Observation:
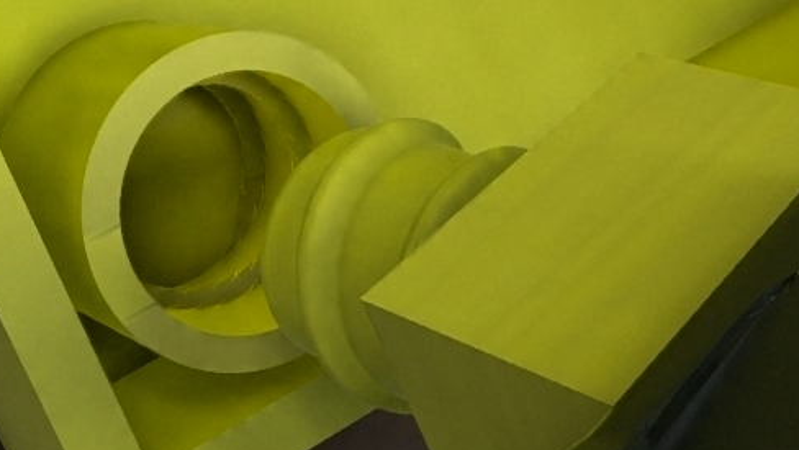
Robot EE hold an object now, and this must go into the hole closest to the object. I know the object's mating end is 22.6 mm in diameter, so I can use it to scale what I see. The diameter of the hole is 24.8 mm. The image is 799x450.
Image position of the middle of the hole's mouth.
[246, 204]

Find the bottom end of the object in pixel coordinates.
[353, 242]

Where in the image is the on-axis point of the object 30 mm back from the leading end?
[612, 342]

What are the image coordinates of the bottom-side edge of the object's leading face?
[314, 356]

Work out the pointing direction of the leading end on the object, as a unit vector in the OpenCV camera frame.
[-0.66, -0.26, 0.71]

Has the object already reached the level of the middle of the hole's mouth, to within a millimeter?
no

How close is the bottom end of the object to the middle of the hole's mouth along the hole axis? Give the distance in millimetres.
16.5 mm

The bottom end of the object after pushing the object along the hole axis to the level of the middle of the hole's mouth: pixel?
[271, 216]

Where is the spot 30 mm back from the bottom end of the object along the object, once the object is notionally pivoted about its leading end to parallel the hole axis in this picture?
[551, 303]

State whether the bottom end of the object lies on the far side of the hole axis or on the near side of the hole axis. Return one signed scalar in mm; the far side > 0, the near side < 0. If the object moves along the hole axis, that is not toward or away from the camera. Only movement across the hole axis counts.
+2.8

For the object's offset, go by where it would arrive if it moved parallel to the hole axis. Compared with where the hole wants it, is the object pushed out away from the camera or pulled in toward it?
Pushed out

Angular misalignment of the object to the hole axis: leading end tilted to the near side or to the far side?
near side

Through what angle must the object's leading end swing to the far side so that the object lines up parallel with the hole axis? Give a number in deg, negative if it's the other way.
+13
